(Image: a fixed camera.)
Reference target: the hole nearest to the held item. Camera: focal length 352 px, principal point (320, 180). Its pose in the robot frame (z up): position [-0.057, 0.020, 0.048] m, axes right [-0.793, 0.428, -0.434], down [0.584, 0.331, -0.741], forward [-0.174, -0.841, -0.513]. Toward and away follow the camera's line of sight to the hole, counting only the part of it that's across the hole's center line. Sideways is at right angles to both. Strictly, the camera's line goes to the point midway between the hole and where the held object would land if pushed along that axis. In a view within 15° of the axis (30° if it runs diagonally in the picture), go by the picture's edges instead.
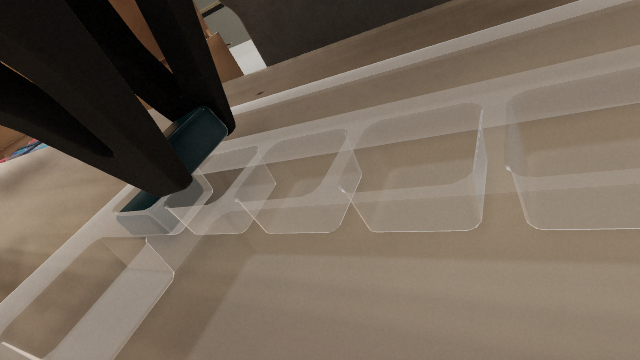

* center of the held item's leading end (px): (193, 163)
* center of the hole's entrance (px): (211, 176)
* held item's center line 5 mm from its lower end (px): (178, 149)
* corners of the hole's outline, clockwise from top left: (207, 156), (262, 145), (216, 203), (159, 208)
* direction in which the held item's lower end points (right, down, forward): [0.59, 0.68, 0.44]
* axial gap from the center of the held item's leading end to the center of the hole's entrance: 5 mm
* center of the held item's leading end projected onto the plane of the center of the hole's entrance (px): (204, 177)
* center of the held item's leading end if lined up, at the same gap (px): (199, 161)
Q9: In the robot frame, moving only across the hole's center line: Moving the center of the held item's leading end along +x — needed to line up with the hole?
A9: no
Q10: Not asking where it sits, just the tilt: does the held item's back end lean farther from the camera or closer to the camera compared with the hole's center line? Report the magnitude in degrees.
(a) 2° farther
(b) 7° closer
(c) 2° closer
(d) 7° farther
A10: d
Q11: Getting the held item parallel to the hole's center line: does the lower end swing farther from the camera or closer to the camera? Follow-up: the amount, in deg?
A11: 7° farther
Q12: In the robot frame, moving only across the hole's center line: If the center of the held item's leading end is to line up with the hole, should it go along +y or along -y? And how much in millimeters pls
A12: 2 mm +y
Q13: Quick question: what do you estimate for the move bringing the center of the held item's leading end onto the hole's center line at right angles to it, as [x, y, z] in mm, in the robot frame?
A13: [-1.6, 2.2, 0.0]
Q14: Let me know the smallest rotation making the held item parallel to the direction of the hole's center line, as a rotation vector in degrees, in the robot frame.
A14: [-6, -8, 0]
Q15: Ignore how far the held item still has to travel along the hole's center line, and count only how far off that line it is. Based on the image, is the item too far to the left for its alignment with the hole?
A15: Yes
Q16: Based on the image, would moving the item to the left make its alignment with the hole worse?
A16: Yes
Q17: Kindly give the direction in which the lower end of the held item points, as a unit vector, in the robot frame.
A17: [-0.14, 0.11, -0.98]
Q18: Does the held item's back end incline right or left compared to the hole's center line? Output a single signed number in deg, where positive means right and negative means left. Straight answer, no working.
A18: -8
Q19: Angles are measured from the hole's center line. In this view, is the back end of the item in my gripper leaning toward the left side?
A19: Yes
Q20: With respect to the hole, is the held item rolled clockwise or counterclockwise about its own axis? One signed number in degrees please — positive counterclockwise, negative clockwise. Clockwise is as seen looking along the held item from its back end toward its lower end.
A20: -11
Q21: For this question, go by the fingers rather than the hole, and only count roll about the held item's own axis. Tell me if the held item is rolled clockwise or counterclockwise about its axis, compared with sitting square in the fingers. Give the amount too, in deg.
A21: 9° clockwise
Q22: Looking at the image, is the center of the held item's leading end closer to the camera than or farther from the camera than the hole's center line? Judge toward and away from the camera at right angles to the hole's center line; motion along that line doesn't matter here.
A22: farther
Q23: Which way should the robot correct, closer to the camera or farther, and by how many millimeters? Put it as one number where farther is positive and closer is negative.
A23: -2 mm
